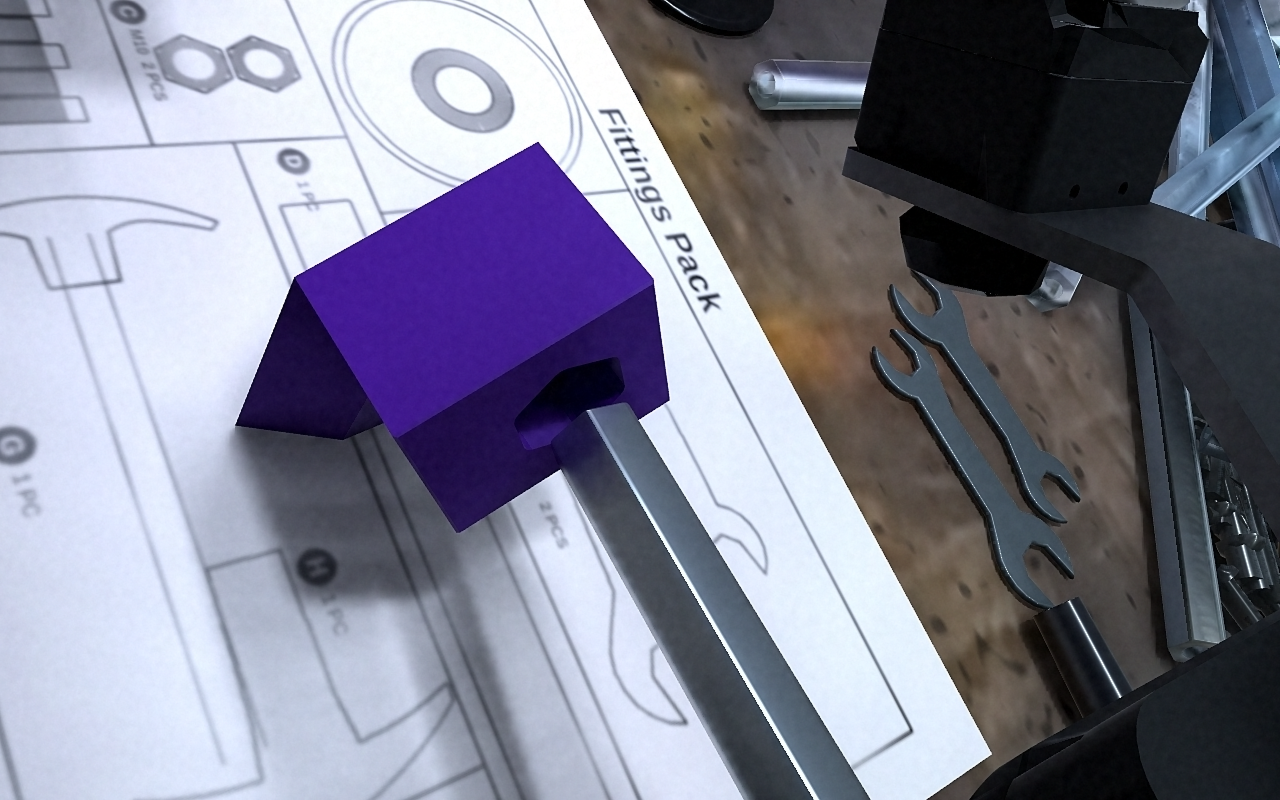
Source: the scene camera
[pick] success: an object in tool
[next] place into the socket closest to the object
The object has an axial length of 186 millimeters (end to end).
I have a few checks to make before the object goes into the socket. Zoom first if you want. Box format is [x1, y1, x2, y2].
[490, 300, 980, 790]
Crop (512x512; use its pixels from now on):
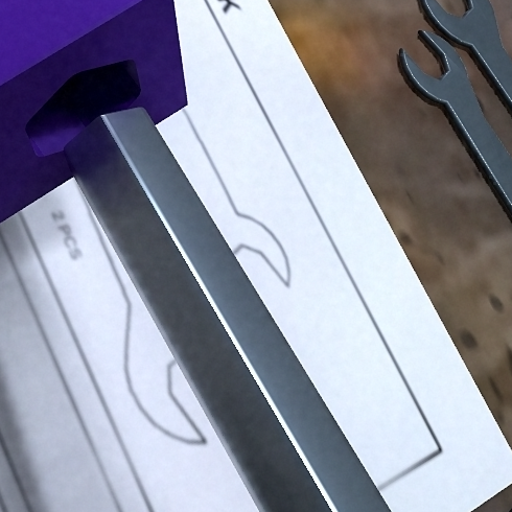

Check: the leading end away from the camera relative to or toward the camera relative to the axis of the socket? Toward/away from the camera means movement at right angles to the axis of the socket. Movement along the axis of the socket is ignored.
Away

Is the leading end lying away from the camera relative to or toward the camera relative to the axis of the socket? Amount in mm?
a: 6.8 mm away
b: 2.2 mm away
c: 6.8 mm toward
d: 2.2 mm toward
a

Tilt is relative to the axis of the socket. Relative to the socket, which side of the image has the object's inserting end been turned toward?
Right

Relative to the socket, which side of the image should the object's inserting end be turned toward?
Left
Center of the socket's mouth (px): [85, 109]
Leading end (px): [106, 137]
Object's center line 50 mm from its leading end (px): [248, 382]
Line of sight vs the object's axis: 64 deg
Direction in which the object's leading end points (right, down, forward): [-0.47, -0.76, 0.45]
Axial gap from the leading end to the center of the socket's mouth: 3.5 mm
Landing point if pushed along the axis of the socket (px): [95, 123]
